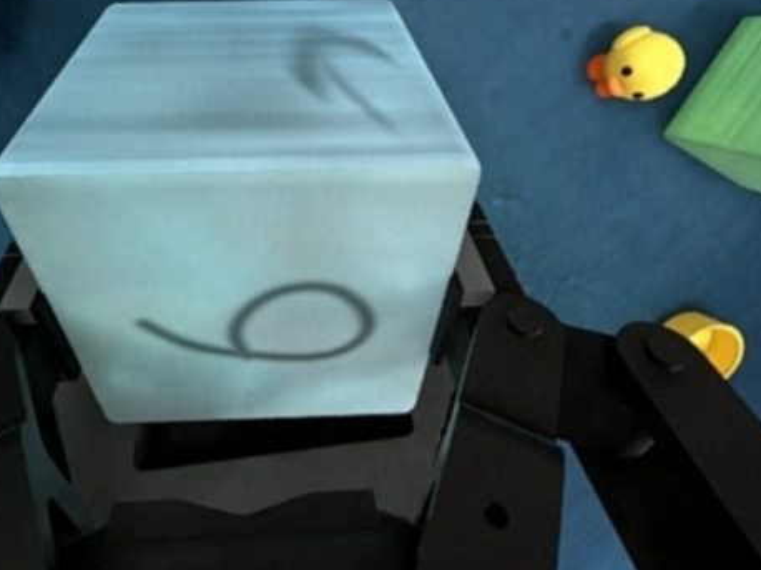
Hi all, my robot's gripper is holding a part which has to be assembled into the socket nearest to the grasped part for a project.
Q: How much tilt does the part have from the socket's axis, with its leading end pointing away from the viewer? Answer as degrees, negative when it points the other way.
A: -11
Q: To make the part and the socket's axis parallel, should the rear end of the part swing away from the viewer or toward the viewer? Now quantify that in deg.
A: Toward, 11°
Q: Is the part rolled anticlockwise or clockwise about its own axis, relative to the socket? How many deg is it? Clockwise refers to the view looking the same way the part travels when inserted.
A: Clockwise, 5°
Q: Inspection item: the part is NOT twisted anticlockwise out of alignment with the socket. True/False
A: True
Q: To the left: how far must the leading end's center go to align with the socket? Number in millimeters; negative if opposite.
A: -0.4
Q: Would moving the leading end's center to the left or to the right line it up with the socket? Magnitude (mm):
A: Right, 0.4 mm
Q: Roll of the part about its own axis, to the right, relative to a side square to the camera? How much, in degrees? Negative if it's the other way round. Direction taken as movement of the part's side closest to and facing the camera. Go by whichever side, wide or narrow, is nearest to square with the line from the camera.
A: -2
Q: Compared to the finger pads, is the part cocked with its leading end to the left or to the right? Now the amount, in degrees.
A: Left, 1°
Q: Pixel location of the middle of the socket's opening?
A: [265, 318]
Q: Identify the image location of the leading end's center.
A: [263, 296]
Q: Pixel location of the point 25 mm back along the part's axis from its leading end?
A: [260, 232]
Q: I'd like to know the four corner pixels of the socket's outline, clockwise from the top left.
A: [149, 229], [357, 212], [416, 434], [131, 473]
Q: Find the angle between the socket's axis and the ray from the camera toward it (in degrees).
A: 25°
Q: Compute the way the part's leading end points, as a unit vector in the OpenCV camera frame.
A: [-0.01, 0.78, 0.63]
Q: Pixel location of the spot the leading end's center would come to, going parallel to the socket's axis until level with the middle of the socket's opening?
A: [264, 317]
